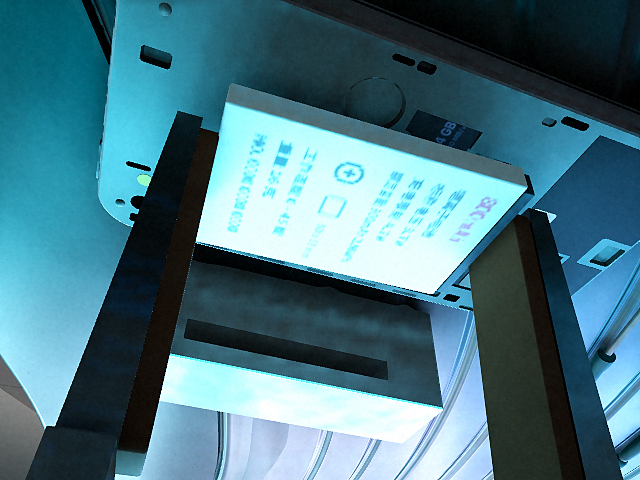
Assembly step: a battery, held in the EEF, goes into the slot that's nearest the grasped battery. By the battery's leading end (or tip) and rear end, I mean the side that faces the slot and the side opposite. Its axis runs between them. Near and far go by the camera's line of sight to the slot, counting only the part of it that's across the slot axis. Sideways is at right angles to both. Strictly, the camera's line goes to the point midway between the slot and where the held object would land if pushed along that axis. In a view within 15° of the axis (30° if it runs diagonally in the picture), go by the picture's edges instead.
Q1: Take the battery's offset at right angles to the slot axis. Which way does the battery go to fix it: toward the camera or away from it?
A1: Away from the camera, 2.1 mm.
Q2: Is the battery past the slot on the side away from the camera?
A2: No
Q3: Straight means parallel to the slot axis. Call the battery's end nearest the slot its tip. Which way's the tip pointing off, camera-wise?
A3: Away from the camera.
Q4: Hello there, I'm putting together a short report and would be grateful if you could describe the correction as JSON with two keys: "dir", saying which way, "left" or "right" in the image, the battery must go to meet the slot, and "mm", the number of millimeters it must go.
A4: {"dir": "right", "mm": 4.1}
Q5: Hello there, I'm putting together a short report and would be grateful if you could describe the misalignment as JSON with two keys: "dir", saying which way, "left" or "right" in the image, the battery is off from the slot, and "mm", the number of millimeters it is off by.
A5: {"dir": "left", "mm": 4.1}
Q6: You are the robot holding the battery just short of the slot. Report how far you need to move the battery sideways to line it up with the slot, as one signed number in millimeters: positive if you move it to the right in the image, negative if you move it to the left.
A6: +4.1 mm
